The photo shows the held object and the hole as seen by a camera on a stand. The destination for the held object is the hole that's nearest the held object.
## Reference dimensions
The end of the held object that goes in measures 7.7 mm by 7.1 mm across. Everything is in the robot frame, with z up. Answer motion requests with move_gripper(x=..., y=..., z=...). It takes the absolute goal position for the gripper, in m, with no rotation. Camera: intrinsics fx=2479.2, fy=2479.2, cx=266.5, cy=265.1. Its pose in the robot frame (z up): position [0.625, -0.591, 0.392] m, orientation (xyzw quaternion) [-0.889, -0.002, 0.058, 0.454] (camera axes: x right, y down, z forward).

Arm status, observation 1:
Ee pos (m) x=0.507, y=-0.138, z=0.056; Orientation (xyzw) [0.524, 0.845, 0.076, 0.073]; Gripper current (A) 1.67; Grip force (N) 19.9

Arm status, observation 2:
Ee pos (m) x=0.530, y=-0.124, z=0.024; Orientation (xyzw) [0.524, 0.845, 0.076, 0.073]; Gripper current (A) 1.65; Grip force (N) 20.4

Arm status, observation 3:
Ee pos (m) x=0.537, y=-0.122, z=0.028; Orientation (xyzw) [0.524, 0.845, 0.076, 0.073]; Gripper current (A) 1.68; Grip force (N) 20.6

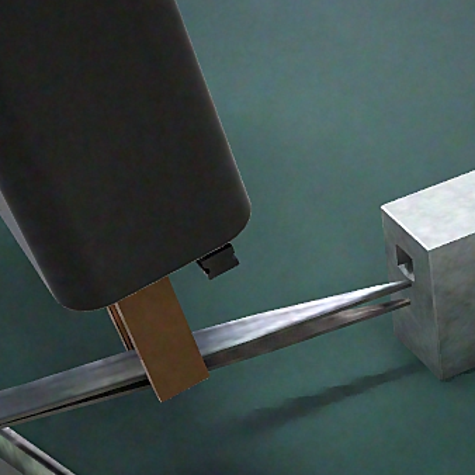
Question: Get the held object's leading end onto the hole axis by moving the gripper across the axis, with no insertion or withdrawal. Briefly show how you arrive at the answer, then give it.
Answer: Now at x=0.537, y=-0.122, z=0.028
Move by x=-0.003, y=0.005, z=0.004
x: 0.537 - 0.003 = 0.534
y: -0.122 + 0.005 = -0.117
z: 0.028 + 0.004 = 0.032
Answer: move_gripper(x=0.534, y=-0.117, z=0.032)
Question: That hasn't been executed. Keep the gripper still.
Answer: move_gripper(x=0.537, y=-0.122, z=0.028)
